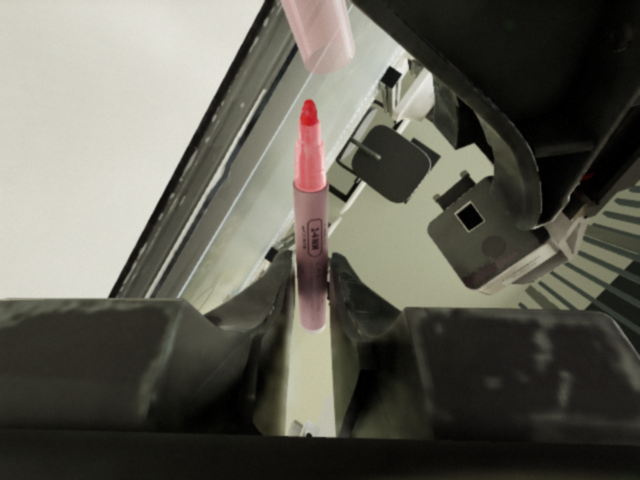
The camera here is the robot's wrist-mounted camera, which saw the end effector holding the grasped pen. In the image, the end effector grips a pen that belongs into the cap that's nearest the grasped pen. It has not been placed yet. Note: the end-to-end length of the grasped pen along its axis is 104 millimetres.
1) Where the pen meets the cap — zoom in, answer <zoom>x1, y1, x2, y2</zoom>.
<zoom>230, 0, 460, 230</zoom>
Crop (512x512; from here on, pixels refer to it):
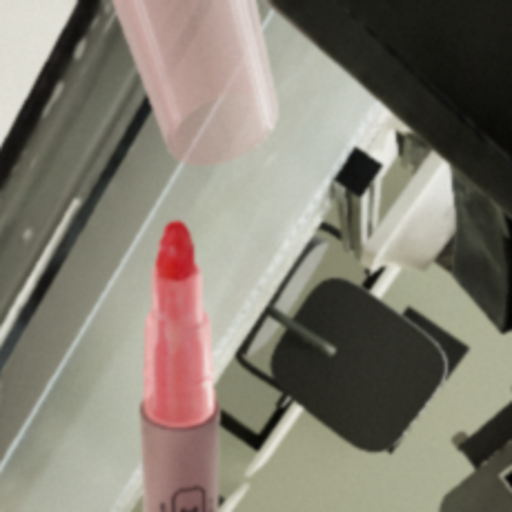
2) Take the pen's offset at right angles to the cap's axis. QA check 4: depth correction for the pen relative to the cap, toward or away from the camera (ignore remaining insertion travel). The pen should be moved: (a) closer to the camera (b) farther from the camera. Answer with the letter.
b
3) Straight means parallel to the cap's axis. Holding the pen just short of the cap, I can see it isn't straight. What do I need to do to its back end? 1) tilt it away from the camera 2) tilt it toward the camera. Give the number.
1
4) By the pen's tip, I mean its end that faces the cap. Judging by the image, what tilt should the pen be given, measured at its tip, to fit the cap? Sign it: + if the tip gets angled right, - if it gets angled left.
-19°
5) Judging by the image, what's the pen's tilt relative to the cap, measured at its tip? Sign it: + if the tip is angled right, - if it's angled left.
19°
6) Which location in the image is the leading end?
[177, 221]
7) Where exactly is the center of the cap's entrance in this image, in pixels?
[221, 126]
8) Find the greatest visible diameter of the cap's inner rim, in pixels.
101 px
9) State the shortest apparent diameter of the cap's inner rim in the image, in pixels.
59 px
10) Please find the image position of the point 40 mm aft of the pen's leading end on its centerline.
[181, 483]
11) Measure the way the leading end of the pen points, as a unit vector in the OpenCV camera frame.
[0.00, -0.73, -0.69]
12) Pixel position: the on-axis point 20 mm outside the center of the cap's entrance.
[262, 264]
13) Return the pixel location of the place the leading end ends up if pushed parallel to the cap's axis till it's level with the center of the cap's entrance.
[153, 159]
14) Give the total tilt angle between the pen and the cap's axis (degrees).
23 deg
